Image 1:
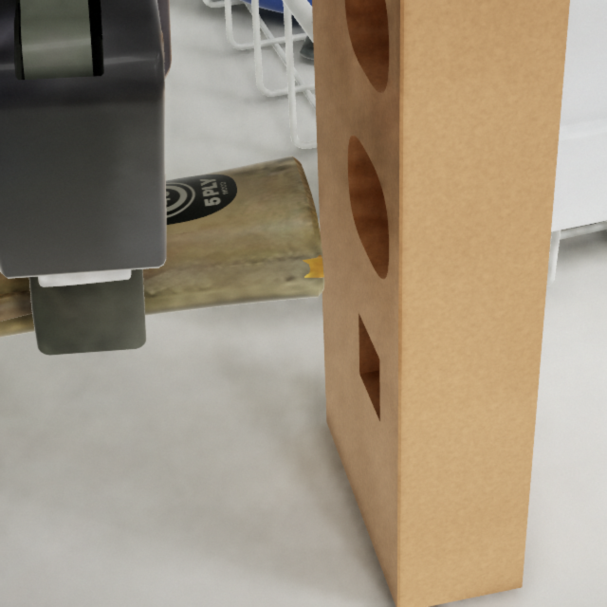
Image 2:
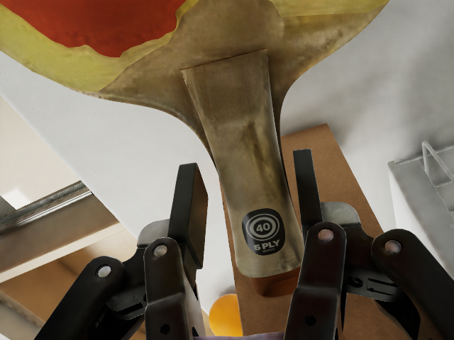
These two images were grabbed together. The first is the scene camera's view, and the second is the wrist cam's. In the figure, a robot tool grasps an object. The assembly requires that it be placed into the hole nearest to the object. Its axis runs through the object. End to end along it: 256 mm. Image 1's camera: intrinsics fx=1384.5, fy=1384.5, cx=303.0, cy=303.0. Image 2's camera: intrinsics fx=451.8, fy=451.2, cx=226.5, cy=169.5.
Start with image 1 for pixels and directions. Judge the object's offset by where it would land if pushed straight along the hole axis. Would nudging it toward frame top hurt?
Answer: No
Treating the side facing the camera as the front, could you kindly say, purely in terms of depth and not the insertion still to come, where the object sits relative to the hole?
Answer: In front of it
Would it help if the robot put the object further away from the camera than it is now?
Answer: Yes
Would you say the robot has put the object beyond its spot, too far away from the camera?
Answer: No
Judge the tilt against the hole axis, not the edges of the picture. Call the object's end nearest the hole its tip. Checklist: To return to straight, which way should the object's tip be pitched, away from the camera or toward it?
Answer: The tip should be pitched 5° away from the camera.
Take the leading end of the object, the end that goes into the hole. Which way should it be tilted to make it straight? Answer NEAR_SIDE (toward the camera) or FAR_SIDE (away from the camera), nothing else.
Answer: FAR_SIDE
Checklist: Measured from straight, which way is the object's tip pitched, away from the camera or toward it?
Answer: The tip is pitched 5° toward the camera.
